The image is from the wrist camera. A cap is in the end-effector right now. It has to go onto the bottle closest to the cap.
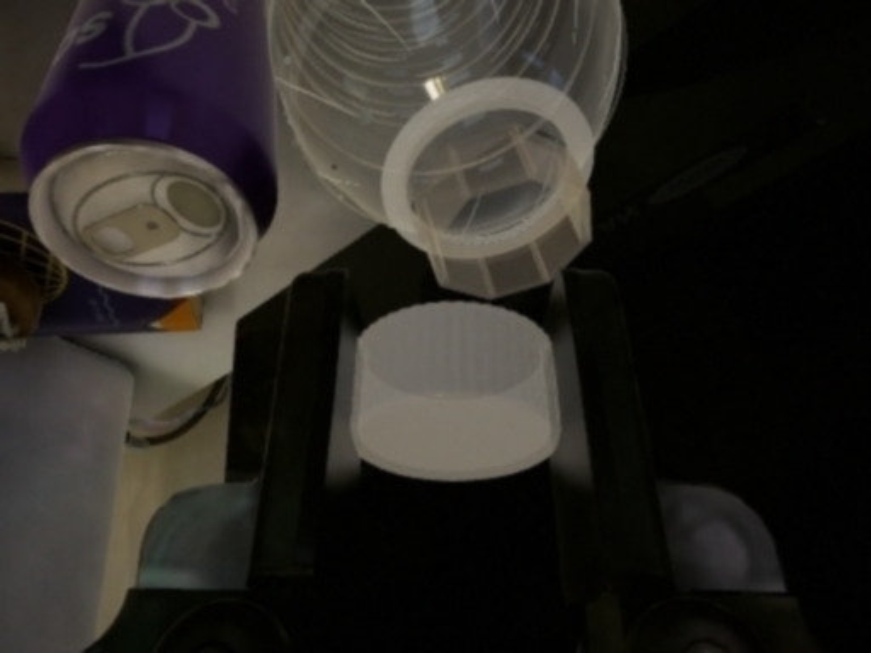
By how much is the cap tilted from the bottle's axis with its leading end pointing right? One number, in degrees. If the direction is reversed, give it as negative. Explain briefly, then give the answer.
Leading end at [453, 360]
10 mm back along its center line: [453, 422]
If it were straight, that would be at [467, 420]
The difference has a component of 13.7 px left
At about 7.29 px/mm, that's 13.7 / 7.29 = 1.9 mm
Its tail end leans asin(1.9 / 10) = 11° that way, so its leading end points right
Final answer: 11

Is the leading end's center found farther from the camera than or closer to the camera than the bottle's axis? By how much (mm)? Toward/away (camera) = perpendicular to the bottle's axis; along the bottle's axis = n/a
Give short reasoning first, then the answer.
Leading end at [453, 360], bottle at [511, 242]
Gap along the axis ≈ 7.9 mm
Pushed straight on, it lands at [443, 317]
Its miss has a component of 52.6 px farther from the camera
Scale that way ≈ 4.35 px/mm
Offset = 52.6 / 4.35 = 12.1 mm
Final answer: 12.1 mm farther

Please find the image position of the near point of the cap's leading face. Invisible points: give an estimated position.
[429, 301]

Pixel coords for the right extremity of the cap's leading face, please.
[553, 348]

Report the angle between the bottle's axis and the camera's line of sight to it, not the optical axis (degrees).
48
